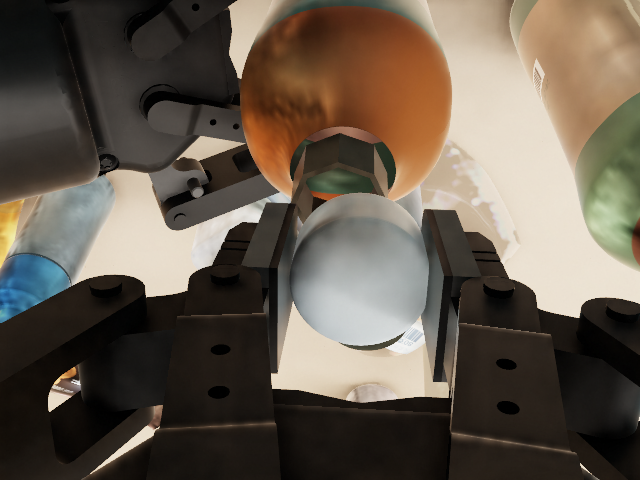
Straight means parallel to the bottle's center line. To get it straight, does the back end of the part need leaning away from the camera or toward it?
Away from the camera
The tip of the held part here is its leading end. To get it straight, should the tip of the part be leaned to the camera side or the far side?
Lean it 17° to the camera side.
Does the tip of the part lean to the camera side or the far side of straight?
It leans to the far side, by 17°.
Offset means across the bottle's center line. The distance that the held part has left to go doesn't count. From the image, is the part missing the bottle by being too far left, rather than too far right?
No
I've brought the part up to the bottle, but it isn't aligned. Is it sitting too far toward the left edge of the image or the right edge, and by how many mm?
The right edge, 5.2 mm
